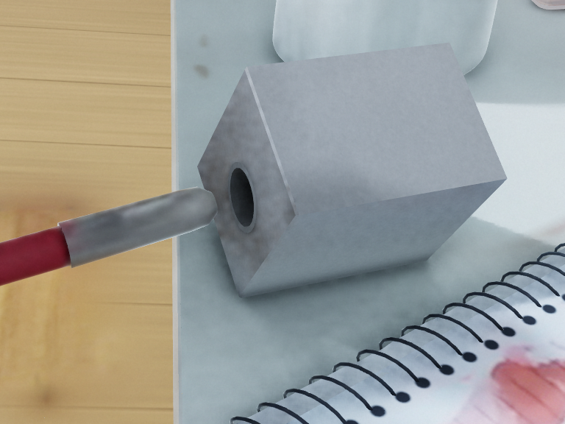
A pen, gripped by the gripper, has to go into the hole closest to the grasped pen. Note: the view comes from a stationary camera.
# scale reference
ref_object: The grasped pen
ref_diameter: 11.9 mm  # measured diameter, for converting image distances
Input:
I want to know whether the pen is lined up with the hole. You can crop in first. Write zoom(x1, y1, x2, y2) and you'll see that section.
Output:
zoom(60, 60, 300, 300)
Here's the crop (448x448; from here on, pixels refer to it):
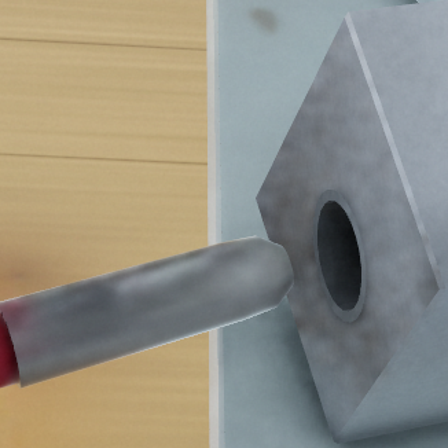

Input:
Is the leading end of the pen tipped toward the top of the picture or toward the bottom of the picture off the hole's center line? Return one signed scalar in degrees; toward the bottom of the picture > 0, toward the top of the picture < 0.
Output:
-6

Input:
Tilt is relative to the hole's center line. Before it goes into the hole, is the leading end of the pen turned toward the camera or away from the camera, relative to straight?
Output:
toward

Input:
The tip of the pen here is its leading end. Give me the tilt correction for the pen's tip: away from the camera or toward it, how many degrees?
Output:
Away from the camera, 5°

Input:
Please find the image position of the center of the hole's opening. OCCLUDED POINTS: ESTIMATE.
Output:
(338, 256)

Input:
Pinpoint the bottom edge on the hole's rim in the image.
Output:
(348, 311)

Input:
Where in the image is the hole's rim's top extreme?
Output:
(329, 200)

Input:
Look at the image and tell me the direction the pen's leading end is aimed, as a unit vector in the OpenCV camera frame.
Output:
[0.91, -0.27, 0.30]

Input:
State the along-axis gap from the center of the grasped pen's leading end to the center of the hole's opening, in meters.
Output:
0.0072 m

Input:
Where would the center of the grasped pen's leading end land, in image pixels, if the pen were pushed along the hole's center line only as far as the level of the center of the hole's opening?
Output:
(337, 256)

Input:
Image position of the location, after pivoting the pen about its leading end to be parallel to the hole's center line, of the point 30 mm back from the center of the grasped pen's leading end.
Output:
(82, 299)

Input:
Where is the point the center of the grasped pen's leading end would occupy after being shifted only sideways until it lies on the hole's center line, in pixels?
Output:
(291, 263)
